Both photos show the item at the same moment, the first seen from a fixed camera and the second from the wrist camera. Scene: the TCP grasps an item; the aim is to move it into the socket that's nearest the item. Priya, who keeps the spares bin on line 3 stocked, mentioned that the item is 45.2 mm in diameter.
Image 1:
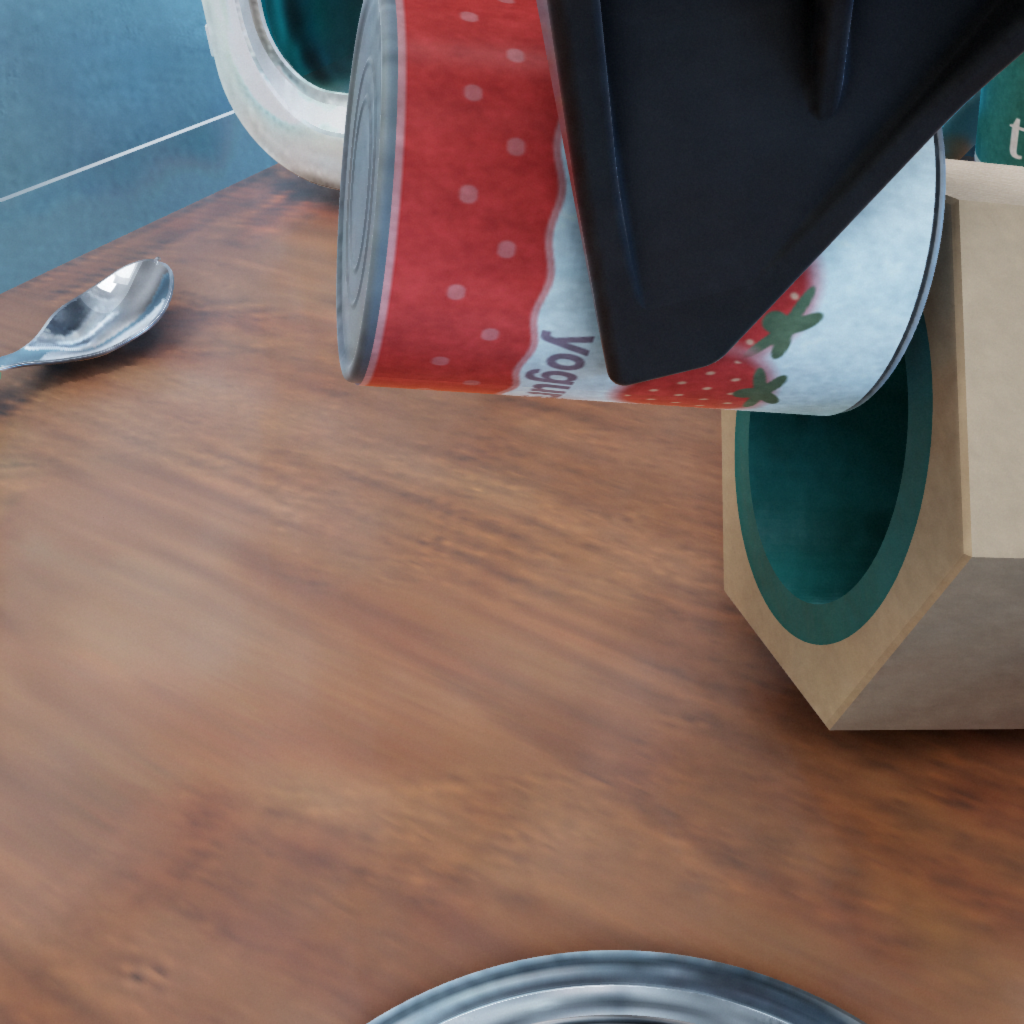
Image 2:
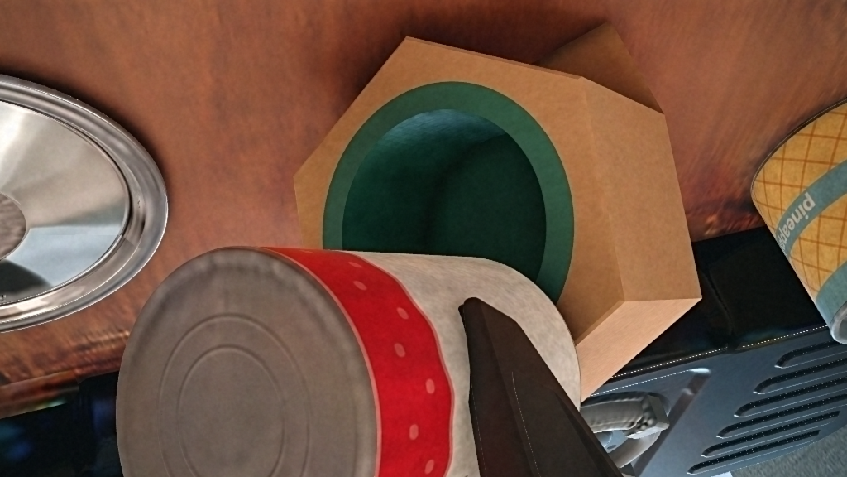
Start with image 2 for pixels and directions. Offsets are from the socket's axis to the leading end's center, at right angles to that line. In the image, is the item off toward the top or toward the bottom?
Bottom

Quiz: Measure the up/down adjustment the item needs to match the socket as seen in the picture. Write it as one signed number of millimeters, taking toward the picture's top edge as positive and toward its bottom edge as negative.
+28.6 mm

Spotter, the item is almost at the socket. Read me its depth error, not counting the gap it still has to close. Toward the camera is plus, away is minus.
+10.6 mm

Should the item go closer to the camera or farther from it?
Farther

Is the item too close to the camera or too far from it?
Too close
